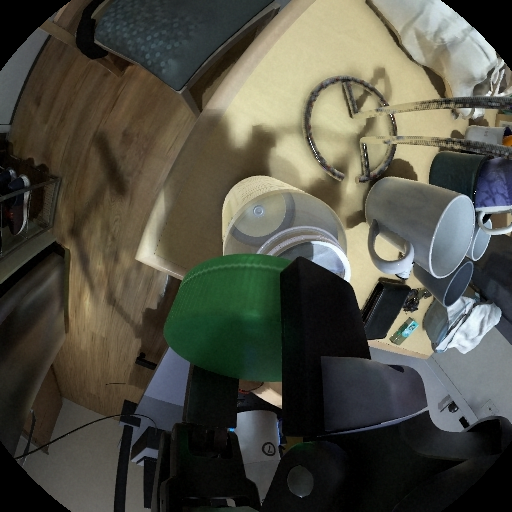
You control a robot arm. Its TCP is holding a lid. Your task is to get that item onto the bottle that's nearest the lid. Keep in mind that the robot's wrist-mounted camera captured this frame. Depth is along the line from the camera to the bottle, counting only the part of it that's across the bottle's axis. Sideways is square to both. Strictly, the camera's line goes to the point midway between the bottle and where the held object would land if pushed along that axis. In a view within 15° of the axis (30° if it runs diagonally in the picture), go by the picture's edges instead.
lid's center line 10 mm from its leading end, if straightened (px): (261,331)
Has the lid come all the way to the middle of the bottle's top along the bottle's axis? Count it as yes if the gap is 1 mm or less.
no
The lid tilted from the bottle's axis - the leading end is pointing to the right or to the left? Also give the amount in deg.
right, 20°
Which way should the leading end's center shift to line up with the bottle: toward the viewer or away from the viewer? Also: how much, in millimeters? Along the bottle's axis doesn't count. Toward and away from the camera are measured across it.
away, 16.0 mm
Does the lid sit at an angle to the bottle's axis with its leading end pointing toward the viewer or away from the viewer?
toward
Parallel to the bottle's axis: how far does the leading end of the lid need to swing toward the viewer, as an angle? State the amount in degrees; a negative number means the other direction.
-11
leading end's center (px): (257,312)
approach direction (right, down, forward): [-0.15, -0.43, 0.89]
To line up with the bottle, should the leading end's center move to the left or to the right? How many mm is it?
right, 23.3 mm
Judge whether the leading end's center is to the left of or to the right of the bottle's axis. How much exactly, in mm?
left, 23.3 mm
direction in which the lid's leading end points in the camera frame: [0.11, -0.68, 0.73]
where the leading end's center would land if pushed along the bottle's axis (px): (250,282)
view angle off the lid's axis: 58°
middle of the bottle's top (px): (307,287)
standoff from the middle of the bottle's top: 20.5 mm
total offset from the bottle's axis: 28.3 mm
